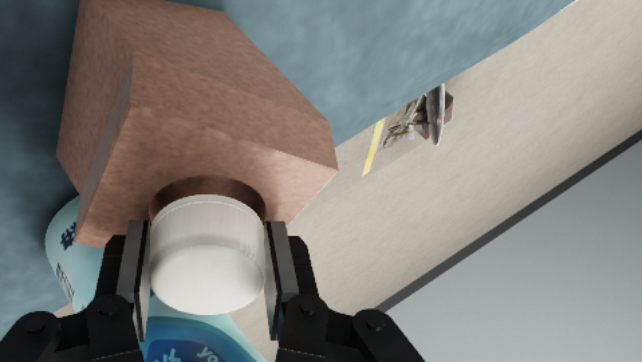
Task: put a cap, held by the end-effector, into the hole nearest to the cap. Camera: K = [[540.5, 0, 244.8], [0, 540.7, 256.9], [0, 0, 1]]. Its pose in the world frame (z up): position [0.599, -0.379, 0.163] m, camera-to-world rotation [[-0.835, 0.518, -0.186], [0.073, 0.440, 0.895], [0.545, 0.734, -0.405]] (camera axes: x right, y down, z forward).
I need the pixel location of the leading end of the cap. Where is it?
(207, 236)
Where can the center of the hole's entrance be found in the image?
(207, 214)
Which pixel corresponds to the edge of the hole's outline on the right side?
(266, 214)
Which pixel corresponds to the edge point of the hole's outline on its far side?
(208, 247)
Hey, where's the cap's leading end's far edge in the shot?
(207, 272)
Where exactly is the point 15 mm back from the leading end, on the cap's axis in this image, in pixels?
(207, 269)
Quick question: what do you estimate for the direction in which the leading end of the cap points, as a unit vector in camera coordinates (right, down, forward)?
[-0.05, -0.76, 0.65]
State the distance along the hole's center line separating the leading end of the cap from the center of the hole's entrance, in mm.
6
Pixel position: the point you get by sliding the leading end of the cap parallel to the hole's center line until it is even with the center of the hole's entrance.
(207, 222)
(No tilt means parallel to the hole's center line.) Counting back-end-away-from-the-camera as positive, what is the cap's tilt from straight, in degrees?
-7.7 degrees
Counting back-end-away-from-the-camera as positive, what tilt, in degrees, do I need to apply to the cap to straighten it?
7.7 degrees
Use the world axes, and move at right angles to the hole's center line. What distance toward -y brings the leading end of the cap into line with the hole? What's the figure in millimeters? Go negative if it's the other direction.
4
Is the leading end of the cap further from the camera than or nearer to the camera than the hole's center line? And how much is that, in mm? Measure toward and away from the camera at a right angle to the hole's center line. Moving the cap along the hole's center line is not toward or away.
4 mm further
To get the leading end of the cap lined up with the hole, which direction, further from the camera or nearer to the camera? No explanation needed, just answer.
Nearer
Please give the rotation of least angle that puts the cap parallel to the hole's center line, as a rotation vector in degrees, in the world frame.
[-7, 1, 4]
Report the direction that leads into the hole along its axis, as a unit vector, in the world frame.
[-0.50, 0.11, -0.86]
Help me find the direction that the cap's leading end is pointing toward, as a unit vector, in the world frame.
[-0.47, 0.24, -0.85]
